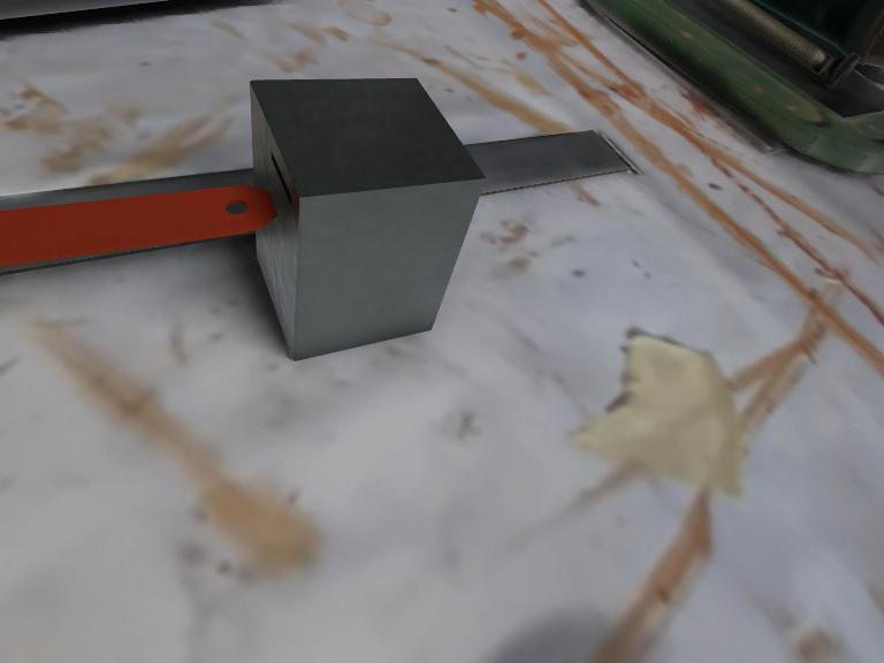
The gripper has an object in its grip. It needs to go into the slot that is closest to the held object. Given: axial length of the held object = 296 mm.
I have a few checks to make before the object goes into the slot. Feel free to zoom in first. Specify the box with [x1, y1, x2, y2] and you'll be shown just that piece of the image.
[0, 40, 330, 370]
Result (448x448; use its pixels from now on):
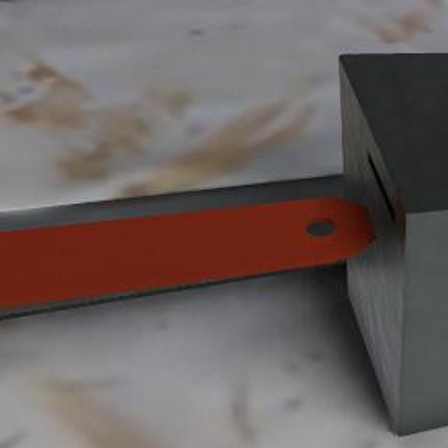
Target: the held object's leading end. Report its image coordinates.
(371, 222)
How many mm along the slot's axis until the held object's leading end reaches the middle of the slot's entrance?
2 mm
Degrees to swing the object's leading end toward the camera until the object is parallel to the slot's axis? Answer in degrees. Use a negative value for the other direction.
-4.9
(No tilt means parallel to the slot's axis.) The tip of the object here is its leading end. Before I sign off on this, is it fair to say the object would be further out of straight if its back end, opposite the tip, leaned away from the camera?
Yes
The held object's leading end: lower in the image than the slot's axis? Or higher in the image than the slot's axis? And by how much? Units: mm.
Lower, 5 mm
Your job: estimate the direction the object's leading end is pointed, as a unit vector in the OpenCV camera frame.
[0.92, -0.20, 0.34]
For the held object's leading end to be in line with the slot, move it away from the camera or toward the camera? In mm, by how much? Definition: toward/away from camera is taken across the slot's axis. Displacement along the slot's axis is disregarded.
Toward, 3 mm
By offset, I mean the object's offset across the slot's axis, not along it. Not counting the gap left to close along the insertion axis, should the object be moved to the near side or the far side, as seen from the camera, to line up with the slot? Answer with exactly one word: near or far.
near
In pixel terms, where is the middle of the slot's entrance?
(381, 186)
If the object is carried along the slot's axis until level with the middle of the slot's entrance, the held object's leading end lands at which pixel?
(383, 221)
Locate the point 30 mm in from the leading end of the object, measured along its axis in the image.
(136, 251)
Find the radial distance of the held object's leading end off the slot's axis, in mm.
6 mm
